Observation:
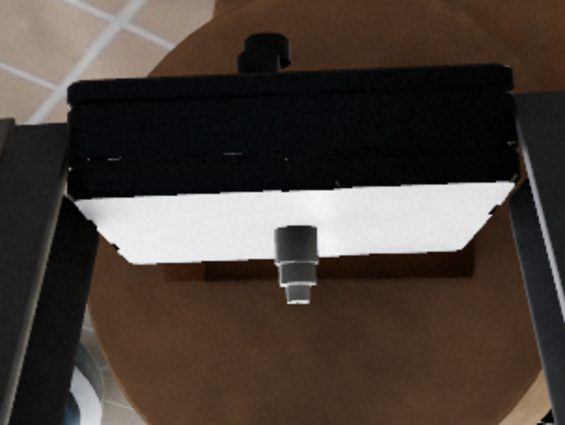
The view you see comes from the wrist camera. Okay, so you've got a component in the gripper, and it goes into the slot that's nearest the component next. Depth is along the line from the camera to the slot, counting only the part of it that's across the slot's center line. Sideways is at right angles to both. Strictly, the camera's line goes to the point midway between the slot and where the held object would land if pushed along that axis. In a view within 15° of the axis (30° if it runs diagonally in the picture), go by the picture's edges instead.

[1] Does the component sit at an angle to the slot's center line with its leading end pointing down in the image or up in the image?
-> down
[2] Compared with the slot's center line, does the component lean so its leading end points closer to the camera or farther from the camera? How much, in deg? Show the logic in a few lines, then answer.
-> Leading end at (294, 213)
50 mm back along its center line: (292, 140)
If it were straight, that would be at (162, 148)
The difference has a component of 103.4 px closer to the camera
At about 7.02 px/mm, that's 103.4 / 7.02 = 14.7 mm
Its back end leans asin(14.7 / 50) = 17° that way, so its leading end points farther from the camera
Final answer: farther, 17°
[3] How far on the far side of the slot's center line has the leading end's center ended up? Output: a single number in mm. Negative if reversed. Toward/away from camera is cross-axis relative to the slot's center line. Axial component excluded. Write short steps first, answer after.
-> Leading end at (294, 213), slot at (313, 230)
Gap along the axis ≈ 17.6 mm
Pushed straight in, it lands at (327, 229)
Its miss has a component of 12.9 px closer to the camera
Scale that way ≈ 5.2 px/mm
Offset = 12.9 / 5.2 = 2.5 mm
Final answer: -2.5
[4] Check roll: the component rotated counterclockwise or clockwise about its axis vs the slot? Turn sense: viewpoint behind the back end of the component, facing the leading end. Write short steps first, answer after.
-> Across its leading end, its midline runs from (128, 220) to (459, 206)
Matched to the slot, that would run from (129, 208) to (460, 218)
So it's rolled about 4° counterclockwise
Final answer: counterclockwise
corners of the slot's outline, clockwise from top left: (167, 187), (474, 175), (474, 277), (163, 281)
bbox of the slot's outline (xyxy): [163, 175, 474, 281]
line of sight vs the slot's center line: 21°
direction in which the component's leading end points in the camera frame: [0.00, 0.20, 0.98]
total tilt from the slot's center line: 20°
